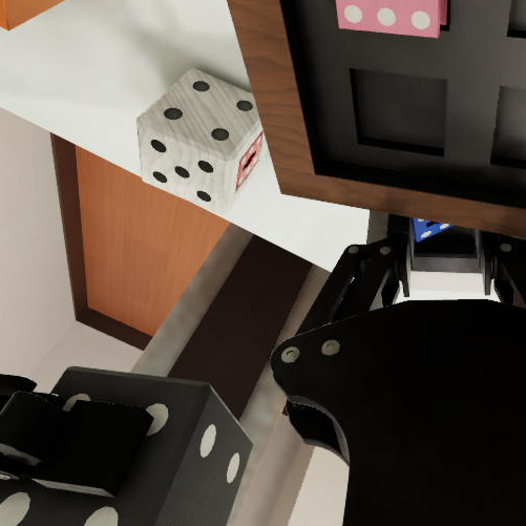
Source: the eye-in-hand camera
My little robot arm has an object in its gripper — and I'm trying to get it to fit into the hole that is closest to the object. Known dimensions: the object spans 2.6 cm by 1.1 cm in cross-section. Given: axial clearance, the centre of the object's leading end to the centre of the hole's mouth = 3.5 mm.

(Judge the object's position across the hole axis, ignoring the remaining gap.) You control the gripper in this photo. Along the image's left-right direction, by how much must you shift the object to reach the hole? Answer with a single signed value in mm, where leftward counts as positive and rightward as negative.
+1.7 mm
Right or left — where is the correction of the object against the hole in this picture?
Left
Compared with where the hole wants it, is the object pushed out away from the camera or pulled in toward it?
Pushed out
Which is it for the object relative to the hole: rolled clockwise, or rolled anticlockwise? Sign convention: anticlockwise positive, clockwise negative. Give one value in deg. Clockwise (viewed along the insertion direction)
28.8
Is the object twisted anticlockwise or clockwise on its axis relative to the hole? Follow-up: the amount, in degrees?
anticlockwise, 28.8°
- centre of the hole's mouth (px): (440, 237)
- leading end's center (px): (439, 219)
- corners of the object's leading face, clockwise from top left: (405, 221), (461, 195), (473, 216), (416, 243)
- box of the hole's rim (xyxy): [406, 221, 475, 254]
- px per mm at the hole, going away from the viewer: 2.4
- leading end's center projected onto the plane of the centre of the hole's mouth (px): (440, 222)
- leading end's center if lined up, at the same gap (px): (439, 234)
